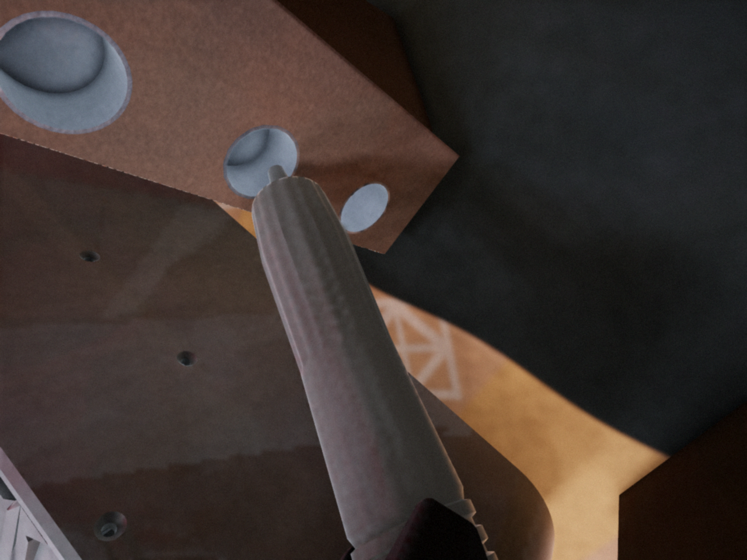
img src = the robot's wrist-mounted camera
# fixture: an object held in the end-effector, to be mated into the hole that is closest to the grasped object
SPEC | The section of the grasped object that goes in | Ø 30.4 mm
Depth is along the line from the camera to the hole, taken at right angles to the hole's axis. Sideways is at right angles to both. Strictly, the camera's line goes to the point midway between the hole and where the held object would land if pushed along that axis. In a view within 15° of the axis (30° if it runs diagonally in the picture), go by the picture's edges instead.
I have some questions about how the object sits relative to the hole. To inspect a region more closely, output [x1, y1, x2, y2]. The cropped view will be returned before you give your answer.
[140, 60, 520, 440]
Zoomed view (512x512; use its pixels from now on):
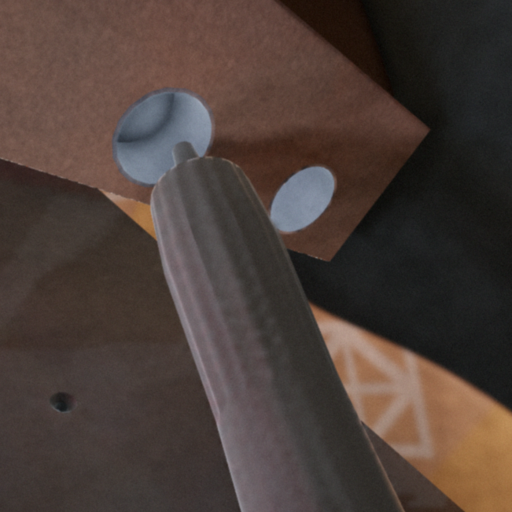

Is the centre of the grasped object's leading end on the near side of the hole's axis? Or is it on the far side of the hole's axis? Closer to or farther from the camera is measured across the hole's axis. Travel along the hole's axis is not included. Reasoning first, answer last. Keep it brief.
Leading end at [183, 150], hole at [165, 140]
Gap along the axis ≈ 5.2 mm
Pushed straight in, it lands at [175, 142]
Its miss has a component of 8.2 px to the far side
Scale that way ≈ 2.59 px/mm
Offset = 8.2 / 2.59 = 3.2 mm
So: Far side

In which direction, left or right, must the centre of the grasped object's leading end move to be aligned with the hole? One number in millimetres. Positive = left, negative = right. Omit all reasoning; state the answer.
1.9

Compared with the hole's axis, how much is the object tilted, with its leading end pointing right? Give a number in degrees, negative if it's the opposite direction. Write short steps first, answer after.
Leading end at [183, 150]
50 mm back along its center line: [228, 269]
If it were straight, that would be at [269, 246]
The difference has a component of 45.6 px left
At about 3.73 px/mm, that's 45.6 / 3.73 = 12.2 mm
Its tail end leans asin(12.2 / 50) = 14° that way, so its leading end points right
So: 14

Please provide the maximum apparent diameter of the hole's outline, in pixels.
103 px

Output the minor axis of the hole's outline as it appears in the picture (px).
83 px

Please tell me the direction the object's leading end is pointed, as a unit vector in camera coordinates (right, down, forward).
[-0.36, -0.77, 0.53]

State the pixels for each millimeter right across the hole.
3.2

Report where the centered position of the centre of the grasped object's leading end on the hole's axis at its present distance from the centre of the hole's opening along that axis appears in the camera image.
[173, 148]

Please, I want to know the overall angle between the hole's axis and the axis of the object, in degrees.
14°

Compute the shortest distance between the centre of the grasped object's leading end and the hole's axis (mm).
3.7 mm
